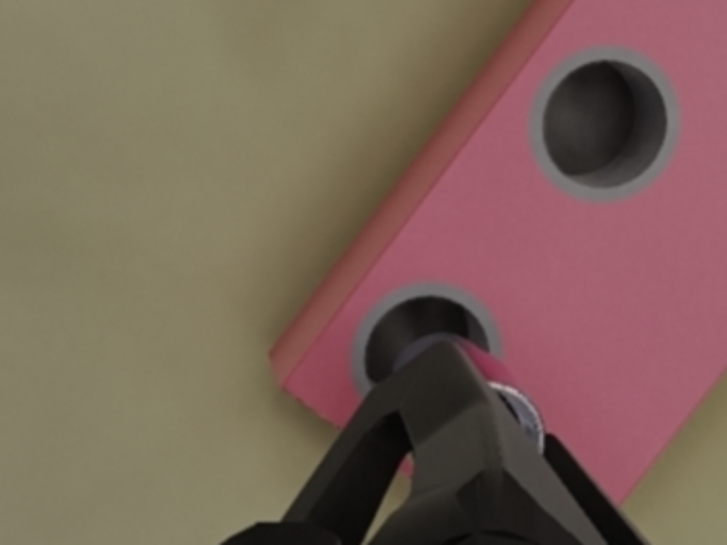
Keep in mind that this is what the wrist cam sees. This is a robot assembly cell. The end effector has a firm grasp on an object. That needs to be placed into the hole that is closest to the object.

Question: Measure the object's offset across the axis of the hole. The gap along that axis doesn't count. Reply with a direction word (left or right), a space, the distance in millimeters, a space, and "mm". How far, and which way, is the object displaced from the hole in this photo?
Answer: right 1.2 mm

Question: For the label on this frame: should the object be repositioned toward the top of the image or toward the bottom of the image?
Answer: Top

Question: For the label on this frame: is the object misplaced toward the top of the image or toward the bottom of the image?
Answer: Bottom

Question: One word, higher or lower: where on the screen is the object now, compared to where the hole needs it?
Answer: lower

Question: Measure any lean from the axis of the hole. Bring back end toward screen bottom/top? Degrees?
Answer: Toward screen top, 5°

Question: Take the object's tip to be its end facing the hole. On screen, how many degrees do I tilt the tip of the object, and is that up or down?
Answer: 5°, down
